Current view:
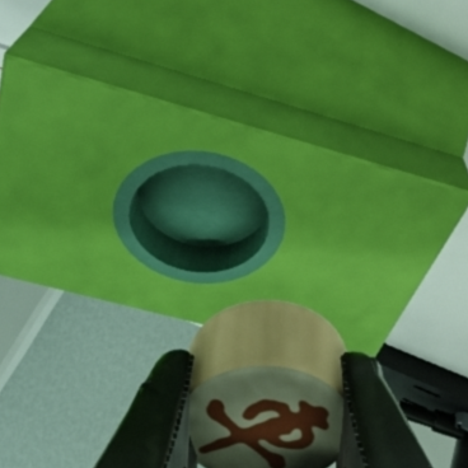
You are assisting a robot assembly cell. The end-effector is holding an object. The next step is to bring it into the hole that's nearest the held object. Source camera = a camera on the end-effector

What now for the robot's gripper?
Tilt the object's rear end 4° further from the camera, pivoting on its leading end. Shift the object 14.8 mm to the left. Then slide it straight in.
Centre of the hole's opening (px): x=199, y=221
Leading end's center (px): x=268, y=356
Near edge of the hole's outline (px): x=204, y=165
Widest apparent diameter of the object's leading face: 158 px
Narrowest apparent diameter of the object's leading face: 114 px
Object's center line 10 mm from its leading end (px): x=265, y=414
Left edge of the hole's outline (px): x=128, y=213
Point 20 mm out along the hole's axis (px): x=182, y=302
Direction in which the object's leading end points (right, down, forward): [0.00, -0.42, 0.91]
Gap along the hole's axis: 28.7 mm
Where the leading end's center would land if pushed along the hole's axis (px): x=274, y=230
